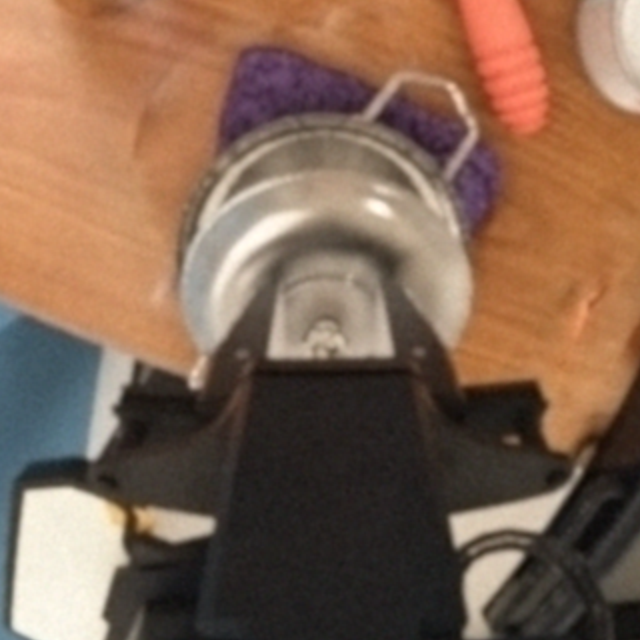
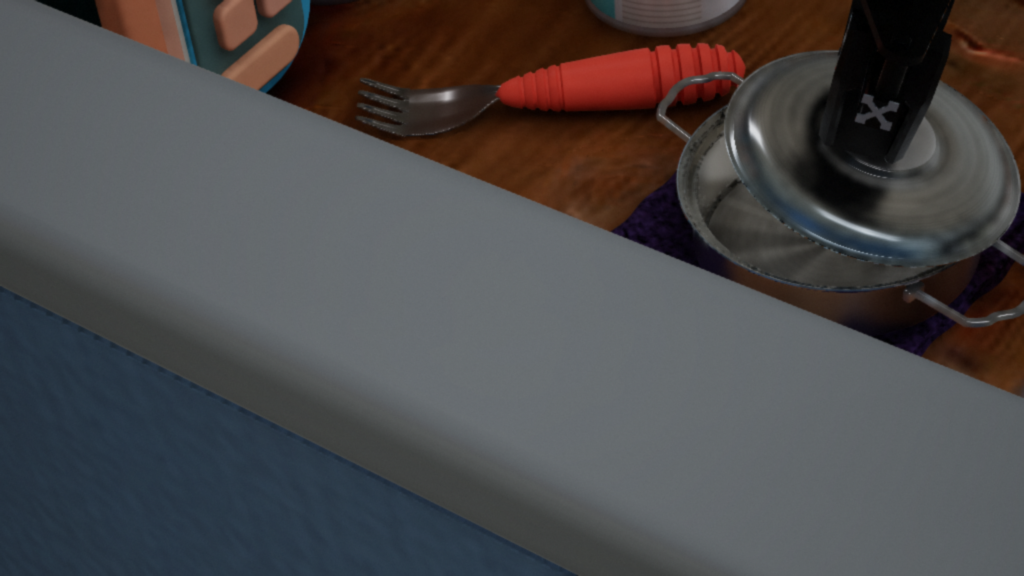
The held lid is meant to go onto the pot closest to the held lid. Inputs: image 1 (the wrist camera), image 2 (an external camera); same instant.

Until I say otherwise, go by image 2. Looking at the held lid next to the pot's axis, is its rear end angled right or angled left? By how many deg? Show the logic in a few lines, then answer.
Leading end at (871, 155)
10 mm back along its center line: (881, 132)
If it were straight, that would be at (873, 130)
The difference has a component of 7.9 px right
At about 3.27 px/mm, that's 7.9 / 3.27 = 2.4 mm
Its rear end leans asin(2.4 / 10) = 14° that way, so its leading end points left
Answer: 14° right
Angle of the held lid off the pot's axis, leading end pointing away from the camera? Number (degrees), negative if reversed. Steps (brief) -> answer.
Leading end at (871, 155)
10 mm back along its center line: (881, 132)
If it were straight, that would be at (873, 130)
The difference has a component of 0.8 px closer to the camera
At about 2.05 px/mm, that's 0.8 / 2.05 = 0.4 mm
Its rear end leans asin(0.4 / 10) = 2° that way, so its leading end points farther from the camera
Answer: 2
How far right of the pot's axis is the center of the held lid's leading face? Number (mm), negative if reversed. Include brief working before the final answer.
Leading end at (871, 155), pot at (839, 181)
Gap along the axis ≈ 11.4 mm
Pushed straight on, it lands at (870, 182)
Its miss has a component of 30.3 px right
Scale that way ≈ 3.18 px/mm
Offset = 30.3 / 3.18 = 9.5 mm
Answer: 9.5
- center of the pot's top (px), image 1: (322, 269)
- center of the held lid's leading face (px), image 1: (325, 307)
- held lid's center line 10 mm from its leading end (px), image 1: (325, 325)
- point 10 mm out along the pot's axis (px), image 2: (841, 157)
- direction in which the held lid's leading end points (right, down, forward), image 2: [-0.16, 0.66, 0.74]
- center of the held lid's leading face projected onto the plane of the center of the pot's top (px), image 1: (325, 295)
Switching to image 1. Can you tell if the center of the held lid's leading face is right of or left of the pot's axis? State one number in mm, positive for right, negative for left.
1.1
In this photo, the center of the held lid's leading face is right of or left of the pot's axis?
right
